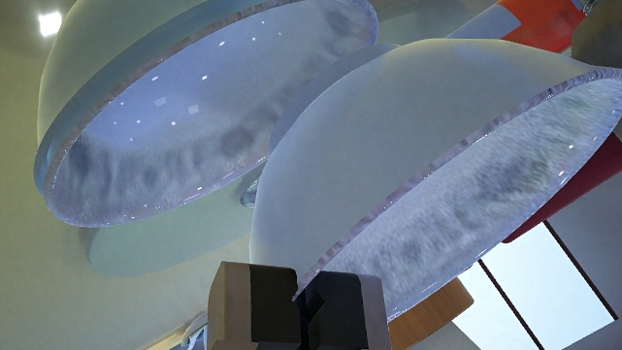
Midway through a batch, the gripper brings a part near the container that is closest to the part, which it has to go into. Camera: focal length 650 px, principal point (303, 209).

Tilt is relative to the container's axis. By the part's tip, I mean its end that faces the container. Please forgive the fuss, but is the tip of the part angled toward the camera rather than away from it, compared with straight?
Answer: No

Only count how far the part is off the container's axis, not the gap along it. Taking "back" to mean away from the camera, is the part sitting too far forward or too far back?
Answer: too far forward

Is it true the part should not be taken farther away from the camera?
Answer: No

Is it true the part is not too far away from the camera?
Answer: Yes

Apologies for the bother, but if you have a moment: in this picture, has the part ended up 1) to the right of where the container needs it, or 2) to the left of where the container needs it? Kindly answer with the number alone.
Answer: 1

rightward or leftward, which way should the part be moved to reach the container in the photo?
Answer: leftward
